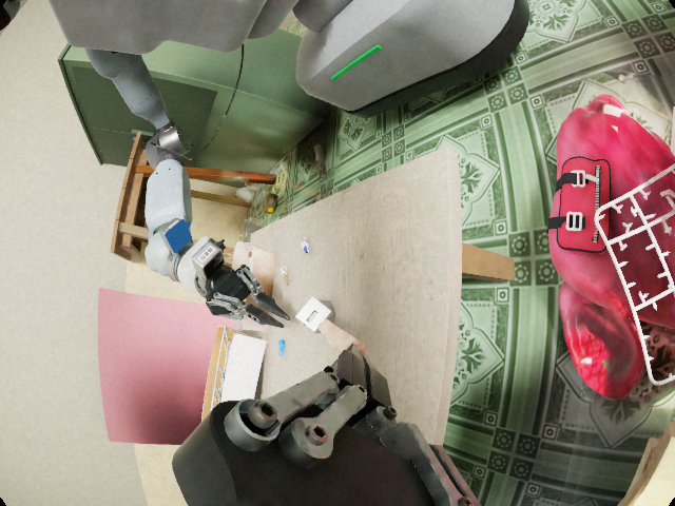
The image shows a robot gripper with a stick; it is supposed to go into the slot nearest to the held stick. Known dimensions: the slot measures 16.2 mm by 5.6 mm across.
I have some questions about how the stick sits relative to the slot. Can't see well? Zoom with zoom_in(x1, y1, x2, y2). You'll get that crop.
zoom_in(270, 280, 380, 390)
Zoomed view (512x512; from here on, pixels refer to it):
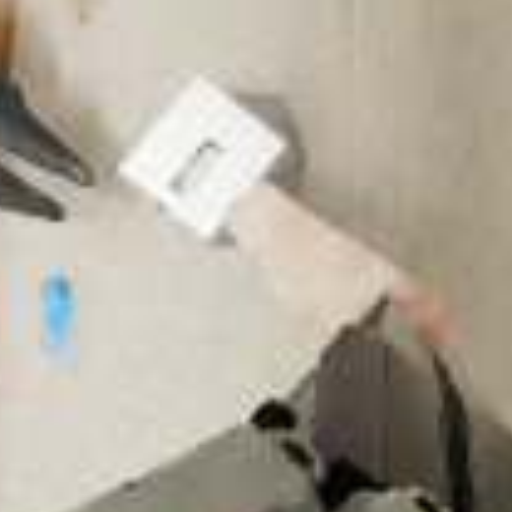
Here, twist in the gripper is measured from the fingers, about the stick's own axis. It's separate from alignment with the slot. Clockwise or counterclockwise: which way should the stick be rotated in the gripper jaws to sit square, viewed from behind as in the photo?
Counterclockwise
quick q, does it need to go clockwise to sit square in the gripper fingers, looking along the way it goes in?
no
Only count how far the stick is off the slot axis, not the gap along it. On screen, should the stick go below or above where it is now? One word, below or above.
above
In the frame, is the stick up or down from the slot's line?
It's down from the line in the frame.
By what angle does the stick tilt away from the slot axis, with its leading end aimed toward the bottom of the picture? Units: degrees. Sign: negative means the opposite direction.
-12
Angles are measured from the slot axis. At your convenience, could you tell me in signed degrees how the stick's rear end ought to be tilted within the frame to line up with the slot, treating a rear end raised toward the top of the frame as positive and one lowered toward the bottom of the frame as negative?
+12°
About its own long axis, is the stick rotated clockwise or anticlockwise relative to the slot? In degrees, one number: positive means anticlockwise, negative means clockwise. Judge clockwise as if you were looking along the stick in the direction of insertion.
-13
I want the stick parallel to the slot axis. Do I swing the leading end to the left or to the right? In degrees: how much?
6 deg right
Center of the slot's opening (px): (196,168)
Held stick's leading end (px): (245,201)
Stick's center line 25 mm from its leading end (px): (256,212)
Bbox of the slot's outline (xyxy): [166, 136, 225, 199]
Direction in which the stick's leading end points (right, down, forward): [-0.15, 0.15, 0.98]
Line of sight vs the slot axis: 8 deg
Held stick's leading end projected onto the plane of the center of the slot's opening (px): (245,202)
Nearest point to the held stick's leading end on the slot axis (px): (195,167)
